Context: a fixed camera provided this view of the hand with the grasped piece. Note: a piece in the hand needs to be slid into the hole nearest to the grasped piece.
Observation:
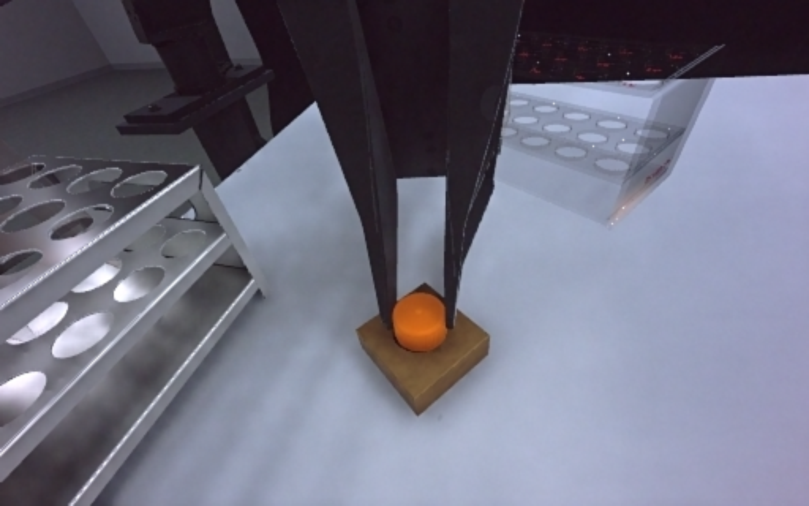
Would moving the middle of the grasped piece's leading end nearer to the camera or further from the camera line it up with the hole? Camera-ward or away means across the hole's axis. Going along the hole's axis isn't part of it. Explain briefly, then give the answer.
Bottom at (420, 328), hole at (418, 327)
Gap along the axis ≈ 1.7 mm
Pushed straight in, it lands at (421, 331)
Its miss has a component of 4.2 px nearer to the camera
Scale that way ≈ 2.06 px/mm
Offset = 4.2 / 2.06 = 2.0 mm
Answer: Further
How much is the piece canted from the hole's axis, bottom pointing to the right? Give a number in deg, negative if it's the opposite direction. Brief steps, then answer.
Bottom at (420, 328)
10 mm back along its center line: (419, 313)
If it were straight, that would be at (418, 313)
The difference has a component of 0.6 px to the right
At about 2.6 px/mm, that's 0.6 / 2.6 = 0.2 mm
Its tail end leans asin(0.2 / 10) = 1° that way, so its bottom points to the left
Answer: -1
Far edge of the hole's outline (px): (415, 305)
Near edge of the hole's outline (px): (422, 352)
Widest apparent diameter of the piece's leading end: 52 px
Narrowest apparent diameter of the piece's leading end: 43 px
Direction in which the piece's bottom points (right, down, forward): [0.10, 0.74, 0.66]
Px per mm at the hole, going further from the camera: 2.0
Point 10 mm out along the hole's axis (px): (416, 312)
